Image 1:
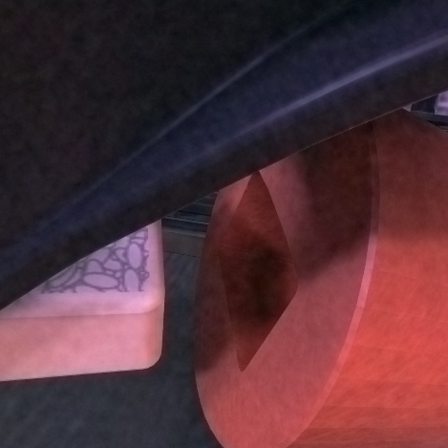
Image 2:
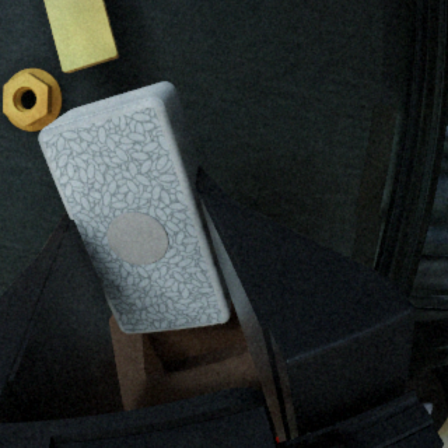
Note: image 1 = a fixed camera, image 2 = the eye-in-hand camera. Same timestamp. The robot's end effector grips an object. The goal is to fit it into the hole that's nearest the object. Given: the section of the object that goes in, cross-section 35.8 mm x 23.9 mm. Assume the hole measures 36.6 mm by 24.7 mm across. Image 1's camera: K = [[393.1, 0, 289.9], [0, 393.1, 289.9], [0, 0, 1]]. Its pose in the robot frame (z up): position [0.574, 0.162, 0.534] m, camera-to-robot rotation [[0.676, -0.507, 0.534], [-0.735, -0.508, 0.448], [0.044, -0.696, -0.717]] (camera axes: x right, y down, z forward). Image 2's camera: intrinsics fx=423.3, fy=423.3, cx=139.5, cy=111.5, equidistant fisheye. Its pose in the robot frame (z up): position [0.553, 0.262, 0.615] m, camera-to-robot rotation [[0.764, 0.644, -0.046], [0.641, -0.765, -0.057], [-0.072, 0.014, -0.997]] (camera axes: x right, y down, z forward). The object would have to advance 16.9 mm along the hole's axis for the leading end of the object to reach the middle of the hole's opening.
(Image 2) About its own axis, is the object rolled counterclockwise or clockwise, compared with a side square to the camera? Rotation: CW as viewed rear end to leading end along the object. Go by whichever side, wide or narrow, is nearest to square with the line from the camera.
Clockwise
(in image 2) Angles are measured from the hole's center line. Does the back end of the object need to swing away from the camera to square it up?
No
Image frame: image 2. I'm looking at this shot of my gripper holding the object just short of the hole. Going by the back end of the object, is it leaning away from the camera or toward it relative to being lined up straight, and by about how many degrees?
Away from the camera, 14°
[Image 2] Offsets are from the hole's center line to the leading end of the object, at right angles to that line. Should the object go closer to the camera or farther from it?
Closer
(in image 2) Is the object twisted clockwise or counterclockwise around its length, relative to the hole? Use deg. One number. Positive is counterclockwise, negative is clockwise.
-12
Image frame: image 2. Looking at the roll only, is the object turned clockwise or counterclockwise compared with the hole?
Clockwise
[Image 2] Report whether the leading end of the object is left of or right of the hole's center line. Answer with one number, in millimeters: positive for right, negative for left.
0.0
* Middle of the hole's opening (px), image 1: (249, 262)
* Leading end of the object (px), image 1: (160, 251)
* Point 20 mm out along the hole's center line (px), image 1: (144, 239)
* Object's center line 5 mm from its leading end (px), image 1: (130, 251)
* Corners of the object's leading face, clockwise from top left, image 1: (157, 134), (168, 299), (163, 367), (155, 222)
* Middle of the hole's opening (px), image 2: (192, 338)
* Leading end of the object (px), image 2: (180, 308)
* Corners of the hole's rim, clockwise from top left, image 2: (141, 323), (236, 299), (251, 353), (144, 378)
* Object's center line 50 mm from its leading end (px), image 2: (130, 175)
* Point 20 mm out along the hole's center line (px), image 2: (180, 307)
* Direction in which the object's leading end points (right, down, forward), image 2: [0.32, 0.93, 0.18]
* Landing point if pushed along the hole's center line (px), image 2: (191, 335)
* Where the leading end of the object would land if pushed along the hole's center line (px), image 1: (246, 269)
